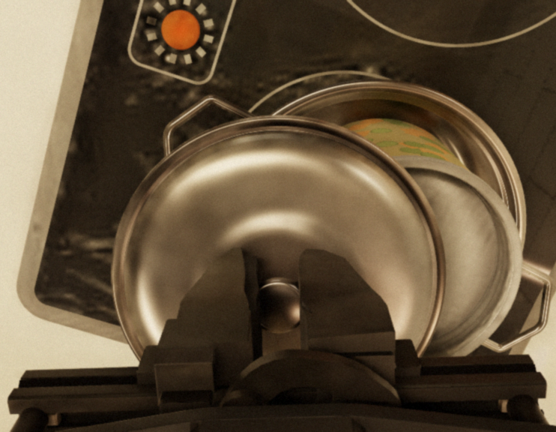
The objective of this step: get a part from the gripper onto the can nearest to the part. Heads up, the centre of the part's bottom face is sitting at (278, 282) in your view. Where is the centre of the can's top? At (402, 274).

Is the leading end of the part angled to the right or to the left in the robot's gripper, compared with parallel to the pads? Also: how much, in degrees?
0.6° left
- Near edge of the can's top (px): (381, 160)
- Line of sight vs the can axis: 27.0°

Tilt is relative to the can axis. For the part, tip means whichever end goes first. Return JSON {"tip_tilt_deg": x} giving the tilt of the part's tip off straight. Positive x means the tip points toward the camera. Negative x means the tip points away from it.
{"tip_tilt_deg": -5.1}

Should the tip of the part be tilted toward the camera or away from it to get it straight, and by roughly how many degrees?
Toward the camera, 5.1°

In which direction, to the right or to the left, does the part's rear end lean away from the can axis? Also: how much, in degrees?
1.0° right

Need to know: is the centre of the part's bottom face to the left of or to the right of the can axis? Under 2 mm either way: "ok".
Left
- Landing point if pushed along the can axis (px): (278, 275)
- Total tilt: 5.2°
